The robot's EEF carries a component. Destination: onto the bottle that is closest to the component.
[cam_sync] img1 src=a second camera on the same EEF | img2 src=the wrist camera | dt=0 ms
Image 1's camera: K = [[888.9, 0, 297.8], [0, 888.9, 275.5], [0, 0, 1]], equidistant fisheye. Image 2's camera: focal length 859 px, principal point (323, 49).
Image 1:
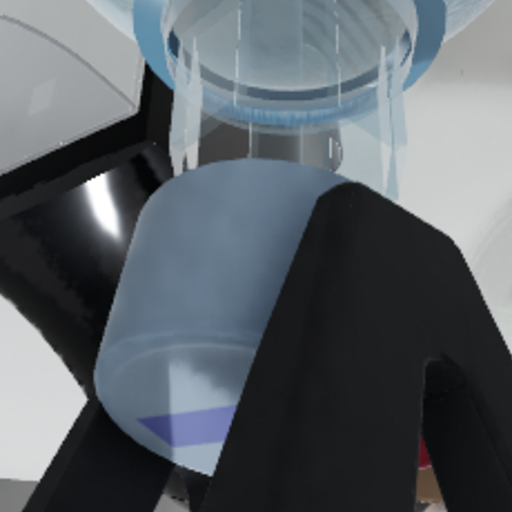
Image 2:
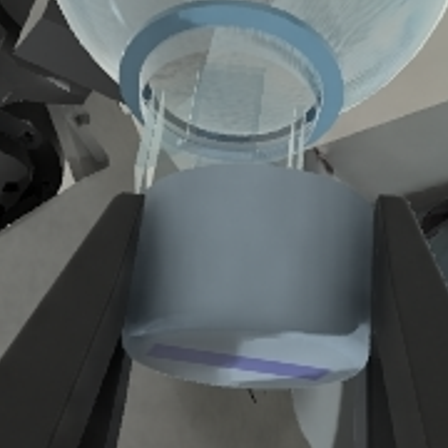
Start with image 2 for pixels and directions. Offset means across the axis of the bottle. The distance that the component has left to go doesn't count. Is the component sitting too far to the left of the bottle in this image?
No
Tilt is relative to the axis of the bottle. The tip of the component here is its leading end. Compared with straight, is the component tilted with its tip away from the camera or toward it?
It's tilted with its tip toward the camera.
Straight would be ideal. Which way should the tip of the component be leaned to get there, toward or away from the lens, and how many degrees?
Away from the lens, 12°
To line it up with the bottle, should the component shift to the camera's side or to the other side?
the other side
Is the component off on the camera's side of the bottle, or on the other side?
the camera's side
